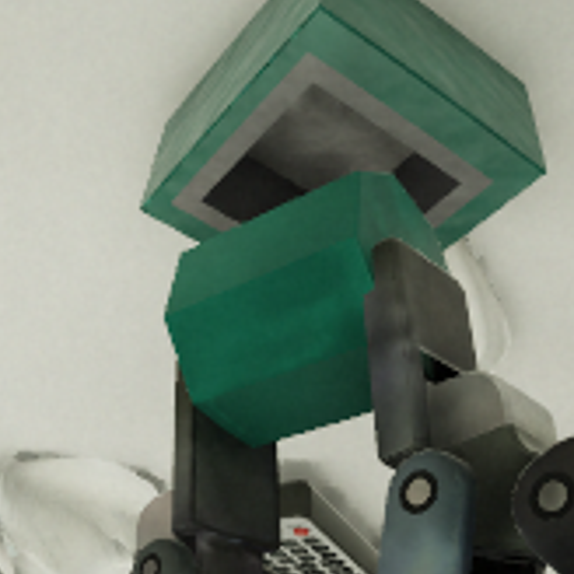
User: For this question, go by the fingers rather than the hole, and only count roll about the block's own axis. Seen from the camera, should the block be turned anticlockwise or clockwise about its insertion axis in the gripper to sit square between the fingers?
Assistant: Anticlockwise
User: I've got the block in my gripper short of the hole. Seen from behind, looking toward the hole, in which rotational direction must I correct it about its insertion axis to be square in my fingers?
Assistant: Counter-clockwise
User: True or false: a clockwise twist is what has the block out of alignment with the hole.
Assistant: True
